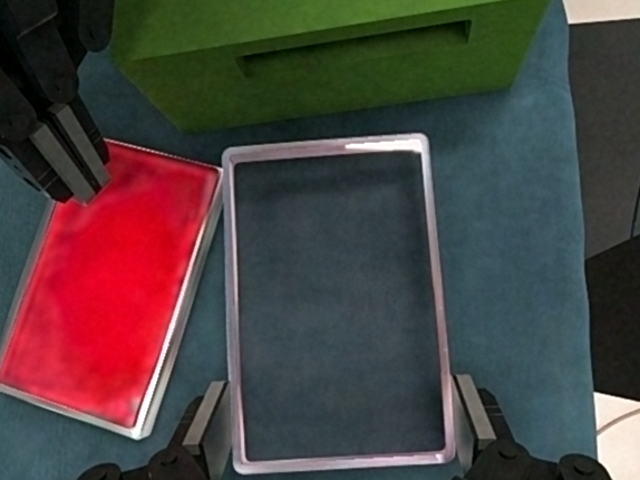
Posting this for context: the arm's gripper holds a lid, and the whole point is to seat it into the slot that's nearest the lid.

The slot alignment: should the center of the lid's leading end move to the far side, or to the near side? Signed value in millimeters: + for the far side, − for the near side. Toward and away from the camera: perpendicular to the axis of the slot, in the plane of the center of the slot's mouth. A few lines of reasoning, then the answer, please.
Leading end at [324, 145], slot at [351, 50]
Gap along the axis ≈ 22.5 mm
Pushed straight in, it lands at [320, 93]
Its miss has a component of 39.5 px to the far side
Scale that way ≈ 1.56 px/mm
Offset = 39.5 / 1.56 = 25.3 mm
Final answer: -25.3
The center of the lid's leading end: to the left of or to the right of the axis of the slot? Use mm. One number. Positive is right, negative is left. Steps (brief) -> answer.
Leading end at [324, 145], slot at [351, 50]
Gap along the axis ≈ 22.5 mm
Pushed straight in, it lands at [320, 93]
Its miss has a component of 33.9 px left
Scale that way ≈ 2.6 px/mm
Offset = 33.9 / 2.6 = 13.0 mm
Final answer: -13.0
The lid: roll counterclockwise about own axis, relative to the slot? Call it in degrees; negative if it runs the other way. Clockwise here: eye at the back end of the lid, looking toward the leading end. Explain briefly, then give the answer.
Across its leading end, its midline runs from [227, 153] to [423, 137]
Matched to the slot, that would run from [229, 156] to [424, 133]
So it's rolled about 4° clockwise
Final answer: -4
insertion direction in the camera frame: [-0.08, -0.99, 0.12]
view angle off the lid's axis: 65°
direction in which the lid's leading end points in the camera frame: [-0.06, -0.99, 0.11]
